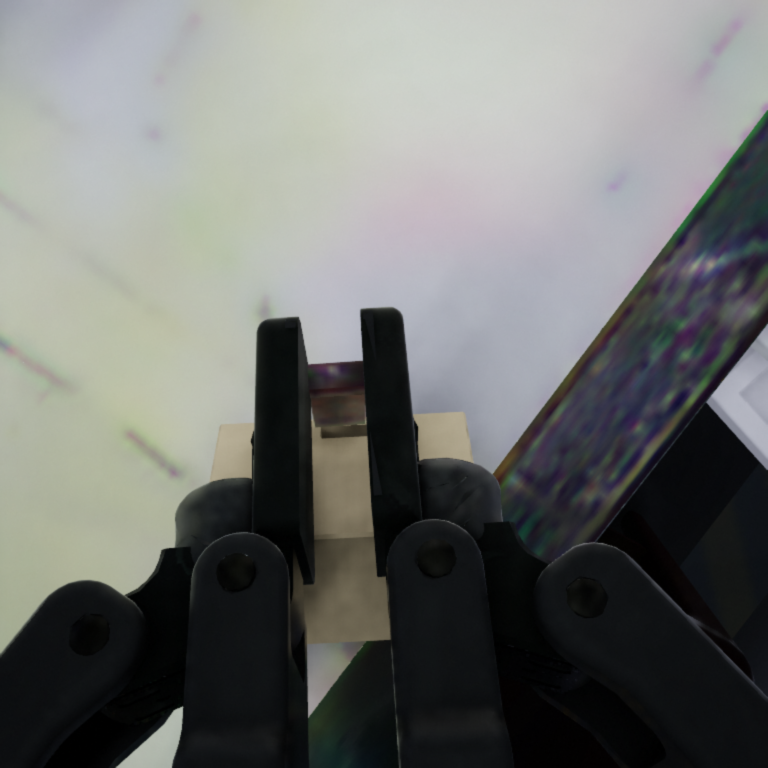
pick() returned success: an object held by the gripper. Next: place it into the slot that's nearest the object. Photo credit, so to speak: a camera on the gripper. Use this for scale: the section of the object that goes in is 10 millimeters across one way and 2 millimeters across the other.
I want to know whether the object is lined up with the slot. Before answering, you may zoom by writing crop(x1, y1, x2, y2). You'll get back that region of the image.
crop(230, 300, 450, 520)
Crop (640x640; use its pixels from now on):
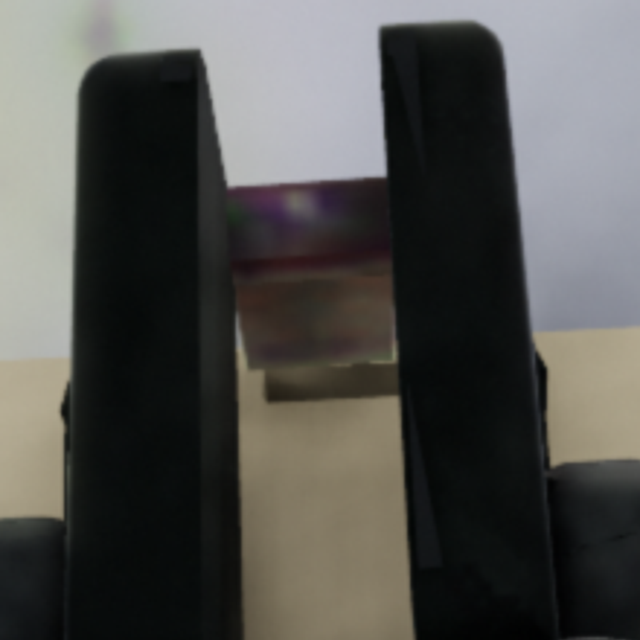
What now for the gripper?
Swing the object's back end 24° away from the viewer, pivoting on its leading end. Turn it 3° clockwise, as seen from its back end. Shift the object 2 mm to the right and 2 mm away from the viewer. Then guide it straight in.
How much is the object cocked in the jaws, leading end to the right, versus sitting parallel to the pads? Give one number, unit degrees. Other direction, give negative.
-2
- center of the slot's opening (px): (347, 381)
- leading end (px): (319, 354)
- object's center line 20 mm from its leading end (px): (308, 210)
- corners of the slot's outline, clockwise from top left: (263, 369), (430, 360), (432, 394), (262, 403)
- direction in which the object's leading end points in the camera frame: [-0.01, 0.47, 0.88]
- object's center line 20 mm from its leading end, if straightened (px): (296, 106)
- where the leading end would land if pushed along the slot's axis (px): (324, 404)
